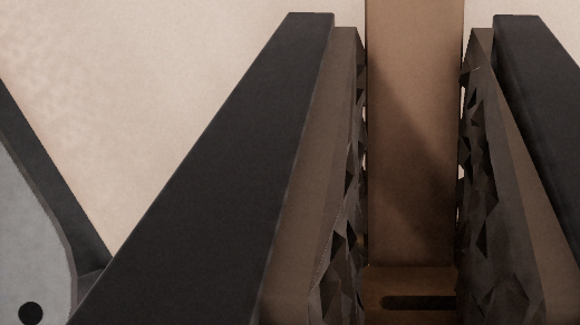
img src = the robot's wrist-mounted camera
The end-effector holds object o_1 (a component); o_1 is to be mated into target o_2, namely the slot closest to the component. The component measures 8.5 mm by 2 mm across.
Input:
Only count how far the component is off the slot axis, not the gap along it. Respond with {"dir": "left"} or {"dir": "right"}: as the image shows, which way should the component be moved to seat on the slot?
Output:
{"dir": "right"}
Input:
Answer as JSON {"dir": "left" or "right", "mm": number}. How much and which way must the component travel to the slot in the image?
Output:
{"dir": "right", "mm": 1.8}
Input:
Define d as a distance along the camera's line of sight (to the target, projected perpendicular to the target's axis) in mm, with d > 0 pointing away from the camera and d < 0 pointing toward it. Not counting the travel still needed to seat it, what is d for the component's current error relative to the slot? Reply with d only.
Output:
2.0
